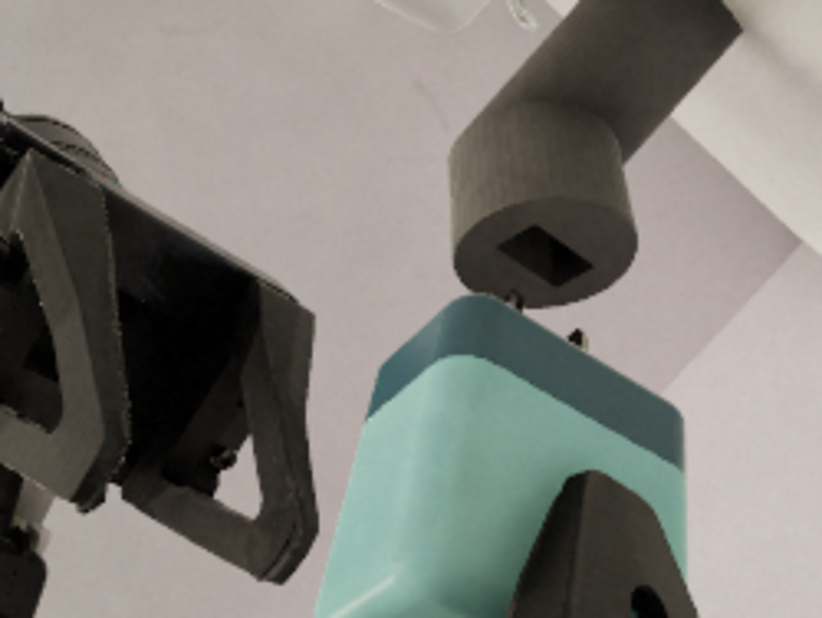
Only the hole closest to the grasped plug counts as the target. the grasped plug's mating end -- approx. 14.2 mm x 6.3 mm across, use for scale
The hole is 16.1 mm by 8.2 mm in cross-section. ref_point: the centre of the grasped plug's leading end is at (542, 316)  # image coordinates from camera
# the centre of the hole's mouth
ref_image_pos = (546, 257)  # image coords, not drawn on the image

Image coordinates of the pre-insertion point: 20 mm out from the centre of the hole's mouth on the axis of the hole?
(560, 364)

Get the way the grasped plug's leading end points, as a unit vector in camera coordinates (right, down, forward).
[0.11, -0.55, 0.83]

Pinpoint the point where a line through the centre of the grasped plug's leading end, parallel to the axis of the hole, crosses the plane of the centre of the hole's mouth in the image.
(536, 266)

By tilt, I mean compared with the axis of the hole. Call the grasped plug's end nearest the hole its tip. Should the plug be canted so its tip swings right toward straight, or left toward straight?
Left

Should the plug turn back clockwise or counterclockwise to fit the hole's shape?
clockwise

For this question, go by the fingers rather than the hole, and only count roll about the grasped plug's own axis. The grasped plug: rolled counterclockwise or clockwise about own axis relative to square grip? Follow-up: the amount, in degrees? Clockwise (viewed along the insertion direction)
13° counterclockwise

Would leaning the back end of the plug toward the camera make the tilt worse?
Yes

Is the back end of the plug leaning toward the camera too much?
Yes

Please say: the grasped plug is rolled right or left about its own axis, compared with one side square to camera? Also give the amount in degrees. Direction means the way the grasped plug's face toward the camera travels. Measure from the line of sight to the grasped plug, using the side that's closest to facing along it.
34° right
